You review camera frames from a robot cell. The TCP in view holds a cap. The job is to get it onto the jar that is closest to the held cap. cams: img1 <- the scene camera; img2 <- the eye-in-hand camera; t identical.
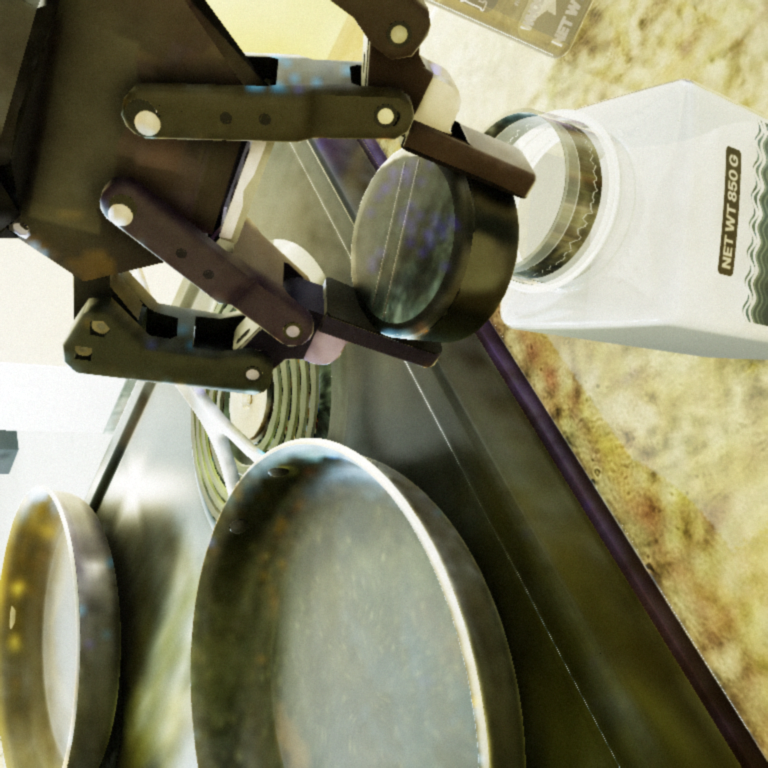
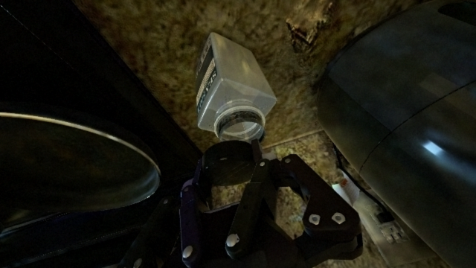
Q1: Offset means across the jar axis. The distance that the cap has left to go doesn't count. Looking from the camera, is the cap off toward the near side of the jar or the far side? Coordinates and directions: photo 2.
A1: Far side
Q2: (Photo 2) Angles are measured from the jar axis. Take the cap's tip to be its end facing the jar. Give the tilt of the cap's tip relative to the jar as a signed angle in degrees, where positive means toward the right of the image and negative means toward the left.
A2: +2°
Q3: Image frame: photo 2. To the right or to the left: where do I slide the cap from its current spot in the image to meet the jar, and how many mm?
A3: To the right, 17.0 mm
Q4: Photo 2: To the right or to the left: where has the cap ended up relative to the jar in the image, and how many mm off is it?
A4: To the left, 17.0 mm
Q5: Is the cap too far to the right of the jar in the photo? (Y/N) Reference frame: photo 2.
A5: N
